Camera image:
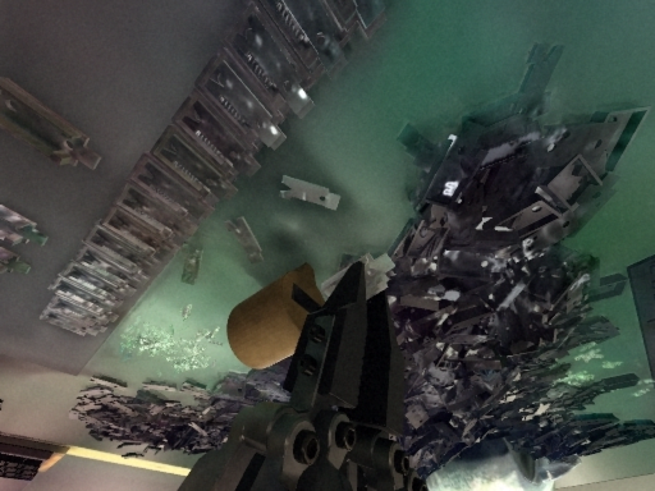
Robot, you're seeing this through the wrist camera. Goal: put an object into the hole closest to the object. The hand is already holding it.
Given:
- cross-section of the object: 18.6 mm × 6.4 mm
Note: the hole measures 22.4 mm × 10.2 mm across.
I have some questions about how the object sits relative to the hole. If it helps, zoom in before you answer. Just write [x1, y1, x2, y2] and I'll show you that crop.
[240, 200, 420, 380]
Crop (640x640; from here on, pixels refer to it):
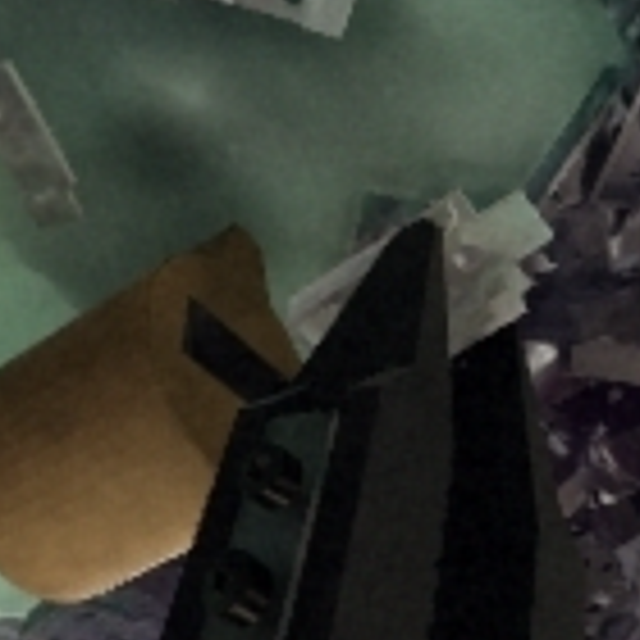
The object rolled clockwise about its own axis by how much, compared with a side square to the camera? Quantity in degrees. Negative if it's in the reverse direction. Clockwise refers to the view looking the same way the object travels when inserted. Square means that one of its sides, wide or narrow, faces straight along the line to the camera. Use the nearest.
-29
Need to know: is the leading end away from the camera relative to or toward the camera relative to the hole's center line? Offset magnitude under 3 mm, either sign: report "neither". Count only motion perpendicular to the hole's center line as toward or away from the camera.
neither
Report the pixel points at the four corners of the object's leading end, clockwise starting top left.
(285, 300), (359, 382), (360, 409), (282, 324)
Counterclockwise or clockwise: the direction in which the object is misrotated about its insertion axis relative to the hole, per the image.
clockwise
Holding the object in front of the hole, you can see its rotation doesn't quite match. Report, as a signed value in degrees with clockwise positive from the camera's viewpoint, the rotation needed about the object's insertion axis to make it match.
-11 degrees
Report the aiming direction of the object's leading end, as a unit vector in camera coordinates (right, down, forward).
[-0.79, 0.56, 0.27]
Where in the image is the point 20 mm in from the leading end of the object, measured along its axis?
(433, 286)
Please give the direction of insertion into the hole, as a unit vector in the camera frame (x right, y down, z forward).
[-0.79, 0.52, 0.32]
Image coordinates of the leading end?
(322, 354)
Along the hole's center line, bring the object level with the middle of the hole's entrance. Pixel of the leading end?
(252, 393)
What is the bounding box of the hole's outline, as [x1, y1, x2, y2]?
[189, 304, 285, 430]
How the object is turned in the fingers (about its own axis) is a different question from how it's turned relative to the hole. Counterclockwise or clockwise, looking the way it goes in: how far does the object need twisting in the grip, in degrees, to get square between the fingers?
counterclockwise, 11 degrees
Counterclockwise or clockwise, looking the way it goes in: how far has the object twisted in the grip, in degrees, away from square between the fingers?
clockwise, 11 degrees
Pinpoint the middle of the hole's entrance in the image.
(241, 368)
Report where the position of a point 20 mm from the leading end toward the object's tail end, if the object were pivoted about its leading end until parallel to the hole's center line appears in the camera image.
(435, 293)
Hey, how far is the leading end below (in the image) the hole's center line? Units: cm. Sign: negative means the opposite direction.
0.42
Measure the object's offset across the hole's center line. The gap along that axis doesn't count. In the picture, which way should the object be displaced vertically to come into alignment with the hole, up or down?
Up
